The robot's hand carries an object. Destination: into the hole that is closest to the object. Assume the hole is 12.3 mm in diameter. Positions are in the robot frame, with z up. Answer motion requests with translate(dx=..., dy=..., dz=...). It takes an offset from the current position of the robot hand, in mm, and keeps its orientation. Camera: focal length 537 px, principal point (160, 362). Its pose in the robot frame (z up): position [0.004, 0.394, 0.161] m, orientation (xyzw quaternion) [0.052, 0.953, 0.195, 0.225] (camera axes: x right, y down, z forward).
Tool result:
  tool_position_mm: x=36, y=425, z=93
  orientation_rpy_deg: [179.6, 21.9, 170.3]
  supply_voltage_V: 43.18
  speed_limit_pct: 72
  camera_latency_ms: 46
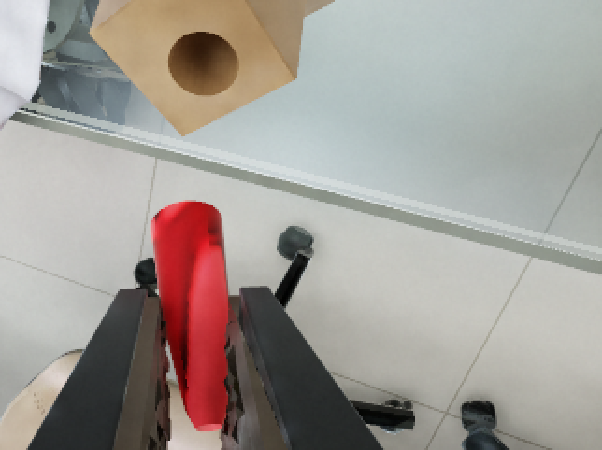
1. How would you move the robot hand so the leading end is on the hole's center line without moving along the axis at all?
translate(dx=2, dy=-2, dz=1)
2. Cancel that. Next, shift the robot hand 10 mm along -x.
translate(dx=-10, dy=0, dz=0)
